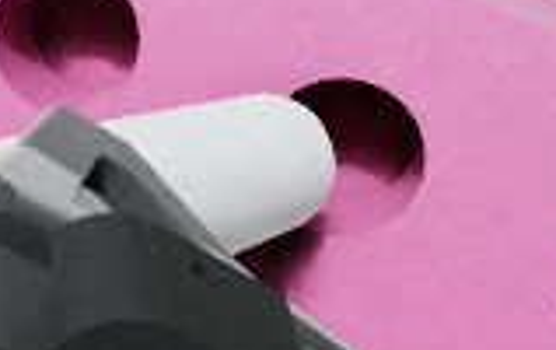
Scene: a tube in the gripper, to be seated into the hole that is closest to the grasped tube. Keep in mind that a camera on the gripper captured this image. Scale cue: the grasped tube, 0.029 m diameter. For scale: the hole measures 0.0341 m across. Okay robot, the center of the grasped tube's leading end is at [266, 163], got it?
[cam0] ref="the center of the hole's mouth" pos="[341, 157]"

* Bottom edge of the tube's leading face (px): [262, 231]
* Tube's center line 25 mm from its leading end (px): [218, 177]
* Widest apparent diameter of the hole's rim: 166 px
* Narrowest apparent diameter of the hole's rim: 156 px
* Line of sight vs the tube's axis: 22 degrees
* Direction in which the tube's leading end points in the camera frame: [0.54, -0.08, 0.84]
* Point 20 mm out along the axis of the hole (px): [338, 176]
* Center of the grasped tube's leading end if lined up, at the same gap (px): [339, 167]
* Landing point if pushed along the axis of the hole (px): [270, 153]
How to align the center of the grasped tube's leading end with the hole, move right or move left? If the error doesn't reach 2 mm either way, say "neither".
Right
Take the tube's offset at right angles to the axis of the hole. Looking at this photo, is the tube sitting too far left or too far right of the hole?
It's sitting too far left.
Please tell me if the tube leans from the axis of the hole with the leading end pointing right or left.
Right
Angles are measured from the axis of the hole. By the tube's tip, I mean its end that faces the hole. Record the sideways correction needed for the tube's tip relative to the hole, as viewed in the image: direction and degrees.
Left, 16°
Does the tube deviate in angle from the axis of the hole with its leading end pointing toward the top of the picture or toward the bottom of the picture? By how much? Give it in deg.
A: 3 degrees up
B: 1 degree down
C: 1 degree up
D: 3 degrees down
D
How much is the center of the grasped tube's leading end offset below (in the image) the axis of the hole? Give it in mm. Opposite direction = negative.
0.0
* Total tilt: 17 degrees
